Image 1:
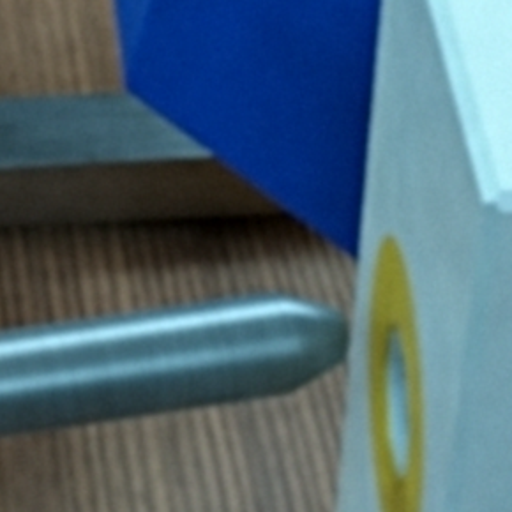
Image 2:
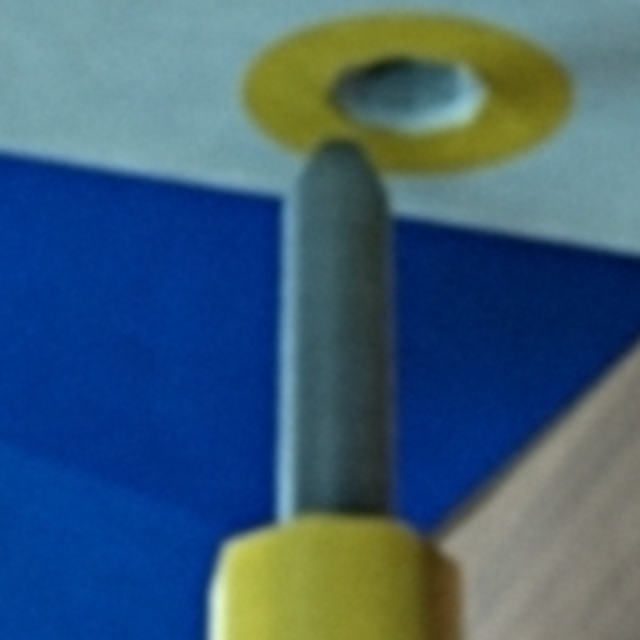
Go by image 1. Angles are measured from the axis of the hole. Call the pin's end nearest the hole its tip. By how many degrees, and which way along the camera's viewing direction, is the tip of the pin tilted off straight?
7° away from the camera
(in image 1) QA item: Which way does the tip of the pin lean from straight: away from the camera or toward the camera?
The tip leans 7° away from the camera.
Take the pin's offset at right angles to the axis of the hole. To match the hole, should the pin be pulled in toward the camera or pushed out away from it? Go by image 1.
Pushed out
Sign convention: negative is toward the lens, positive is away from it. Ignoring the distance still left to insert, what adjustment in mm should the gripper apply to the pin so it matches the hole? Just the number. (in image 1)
1
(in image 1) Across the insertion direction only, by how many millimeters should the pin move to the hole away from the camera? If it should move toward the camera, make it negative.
+1 mm
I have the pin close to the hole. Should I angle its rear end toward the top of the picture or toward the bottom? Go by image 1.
Top
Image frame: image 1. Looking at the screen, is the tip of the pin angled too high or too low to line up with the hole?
Too high
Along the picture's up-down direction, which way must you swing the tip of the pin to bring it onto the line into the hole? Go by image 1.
Downward
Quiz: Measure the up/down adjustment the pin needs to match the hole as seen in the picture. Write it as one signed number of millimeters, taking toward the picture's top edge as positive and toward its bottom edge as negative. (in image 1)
-5 mm
